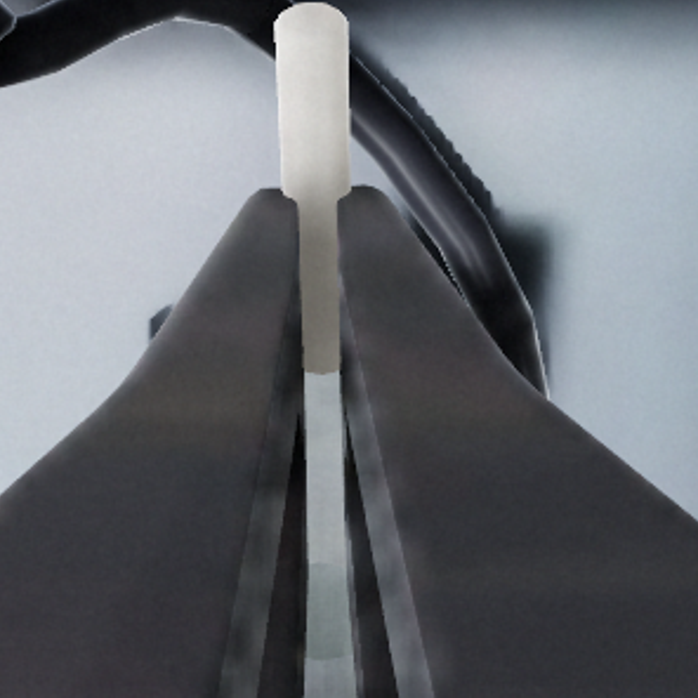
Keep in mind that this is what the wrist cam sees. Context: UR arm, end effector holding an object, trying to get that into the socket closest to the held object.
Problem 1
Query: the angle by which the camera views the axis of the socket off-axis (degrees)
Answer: 40

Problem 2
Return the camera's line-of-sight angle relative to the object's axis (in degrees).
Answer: 48

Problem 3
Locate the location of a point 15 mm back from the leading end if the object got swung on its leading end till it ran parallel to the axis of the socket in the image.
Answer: (328, 184)

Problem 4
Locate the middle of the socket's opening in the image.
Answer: (320, 610)

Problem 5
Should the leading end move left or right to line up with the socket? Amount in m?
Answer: 0.0007 m right

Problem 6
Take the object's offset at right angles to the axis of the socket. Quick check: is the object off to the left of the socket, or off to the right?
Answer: It's off to the left.

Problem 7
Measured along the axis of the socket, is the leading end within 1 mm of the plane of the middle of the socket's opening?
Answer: no

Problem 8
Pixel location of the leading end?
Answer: (321, 356)

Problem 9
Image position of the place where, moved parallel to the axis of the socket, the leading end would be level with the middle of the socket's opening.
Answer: (312, 613)

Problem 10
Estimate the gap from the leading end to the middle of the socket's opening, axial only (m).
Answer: 0.0262

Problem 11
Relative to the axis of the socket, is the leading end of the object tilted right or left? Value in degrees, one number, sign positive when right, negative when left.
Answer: +3

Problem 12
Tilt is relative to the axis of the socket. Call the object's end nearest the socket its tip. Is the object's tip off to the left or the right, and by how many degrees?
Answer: The right, 3°

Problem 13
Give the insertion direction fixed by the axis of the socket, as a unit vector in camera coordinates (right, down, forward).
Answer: [-0.03, 0.89, 0.46]

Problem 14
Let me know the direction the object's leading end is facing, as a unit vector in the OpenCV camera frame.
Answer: [0.02, 0.88, 0.47]
